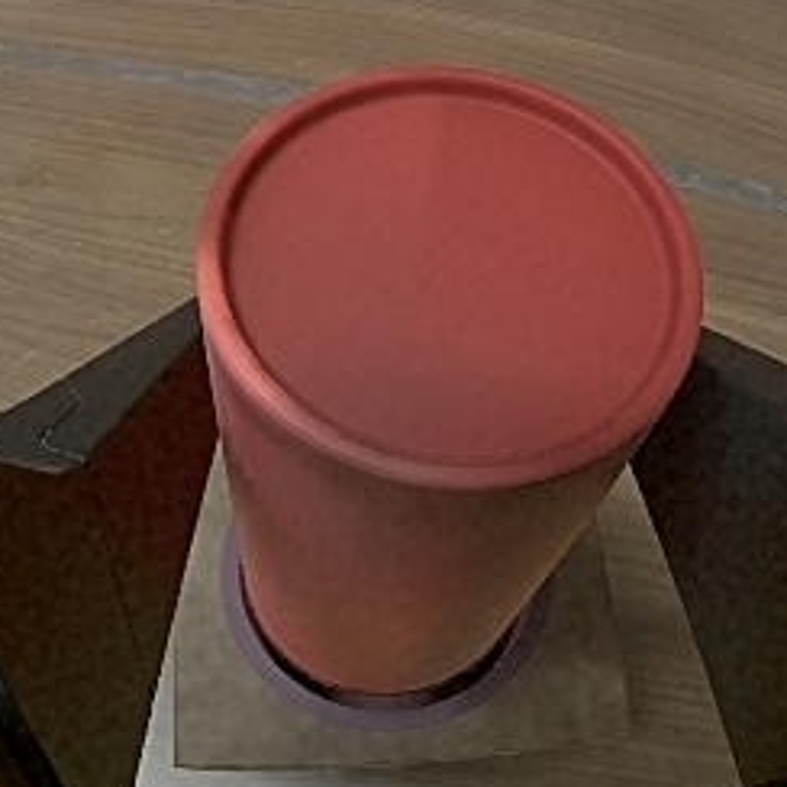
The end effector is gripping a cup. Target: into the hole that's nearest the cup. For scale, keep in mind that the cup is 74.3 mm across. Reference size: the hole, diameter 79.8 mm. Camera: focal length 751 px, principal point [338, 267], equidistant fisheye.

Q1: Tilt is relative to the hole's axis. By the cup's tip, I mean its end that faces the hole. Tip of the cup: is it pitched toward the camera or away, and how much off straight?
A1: Away, 4°
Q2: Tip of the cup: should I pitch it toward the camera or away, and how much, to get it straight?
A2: Toward, 4°
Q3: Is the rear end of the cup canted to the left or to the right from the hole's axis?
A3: Right
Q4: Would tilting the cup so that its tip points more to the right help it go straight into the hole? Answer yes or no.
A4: yes
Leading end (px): [385, 556]
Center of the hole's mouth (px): [387, 566]
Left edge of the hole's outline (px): [240, 558]
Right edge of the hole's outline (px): [534, 567]
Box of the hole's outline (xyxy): [239, 435, 533, 711]
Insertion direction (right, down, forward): [0.05, 0.63, 0.78]
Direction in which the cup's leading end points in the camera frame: [0.00, 0.57, 0.82]
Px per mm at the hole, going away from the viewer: 3.5
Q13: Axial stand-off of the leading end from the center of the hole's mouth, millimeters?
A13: Unclear at this size: probably 0 to 16 mm. A closer look would help.
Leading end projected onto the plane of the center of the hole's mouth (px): [385, 564]
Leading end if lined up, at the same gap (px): [387, 558]
